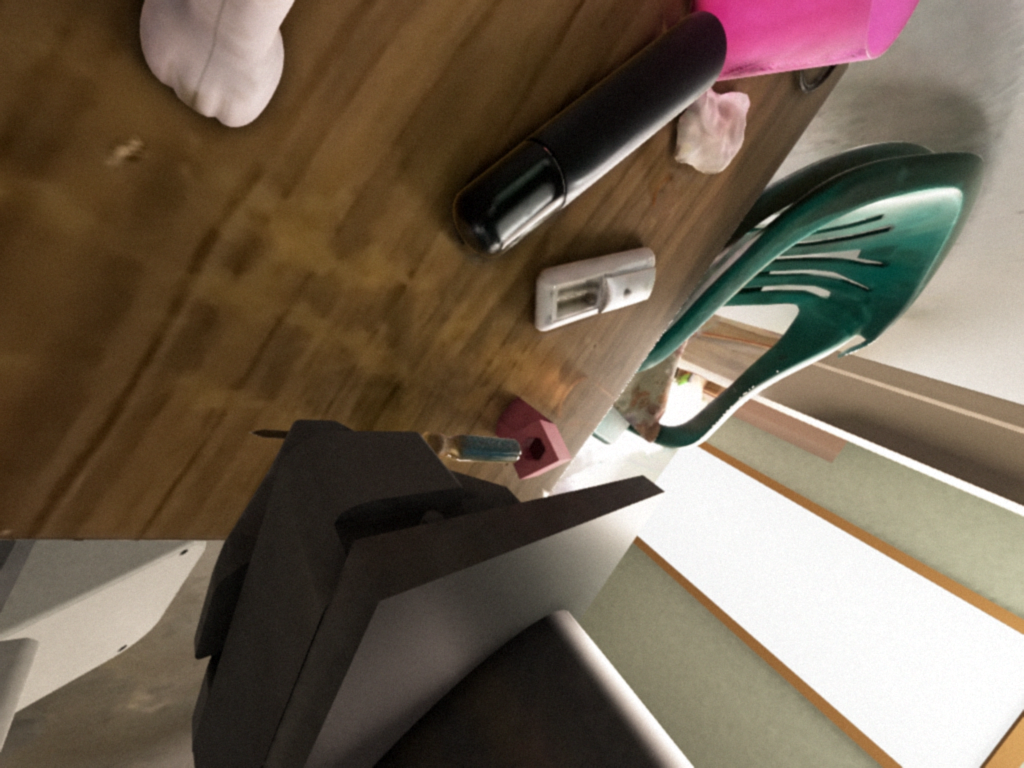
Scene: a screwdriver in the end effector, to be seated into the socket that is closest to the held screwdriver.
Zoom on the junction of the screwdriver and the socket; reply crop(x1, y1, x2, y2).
crop(400, 370, 540, 510)
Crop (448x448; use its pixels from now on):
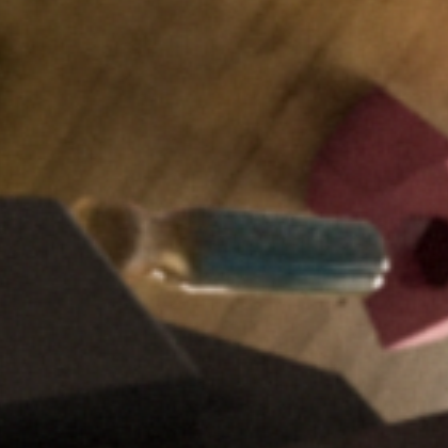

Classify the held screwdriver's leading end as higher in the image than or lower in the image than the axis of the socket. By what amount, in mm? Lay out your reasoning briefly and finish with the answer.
Leading end at [370, 259], socket at [424, 252]
Gap along the axis ≈ 24.1 mm
Pushed straight in, it lands at [414, 259]
Its miss has a component of 7.5 px toward the bottom of the picture
Scale that way ≈ 5.3 px/mm
Offset = 7.5 / 5.3 = 1.4 mm
Final answer: 1.4 mm lower

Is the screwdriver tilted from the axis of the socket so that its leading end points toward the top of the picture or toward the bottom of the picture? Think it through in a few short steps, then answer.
Leading end at [370, 259]
30 mm back along its center line: [226, 250]
If it were straight, that would be at [297, 260]
The difference has a component of 9.9 px toward the top of the picture
At about 6.81 px/mm, that's 9.9 / 6.81 = 1.5 mm
Its tail end leans asin(1.5 / 30) = 3° that way, so its leading end points toward the bottom of the picture
Final answer: Down

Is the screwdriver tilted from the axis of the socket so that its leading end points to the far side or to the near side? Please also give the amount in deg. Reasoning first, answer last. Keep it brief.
If it were straight, the screwdriver would be seen about 21° from end-on
It's seen about 48° from end-on
Its tail end leans 48 - 21 = 27° to the far side, so its leading end points to the near side
Final answer: 27° to the near side

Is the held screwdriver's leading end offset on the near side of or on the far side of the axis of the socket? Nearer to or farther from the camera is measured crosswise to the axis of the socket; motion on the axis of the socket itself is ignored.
Far side

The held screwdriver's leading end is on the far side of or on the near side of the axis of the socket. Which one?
Far side
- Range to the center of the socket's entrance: 20.8 cm
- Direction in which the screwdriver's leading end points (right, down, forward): [0.74, 0.18, 0.64]
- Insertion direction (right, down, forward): [0.36, 0.18, 0.91]
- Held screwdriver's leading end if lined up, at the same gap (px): [382, 251]
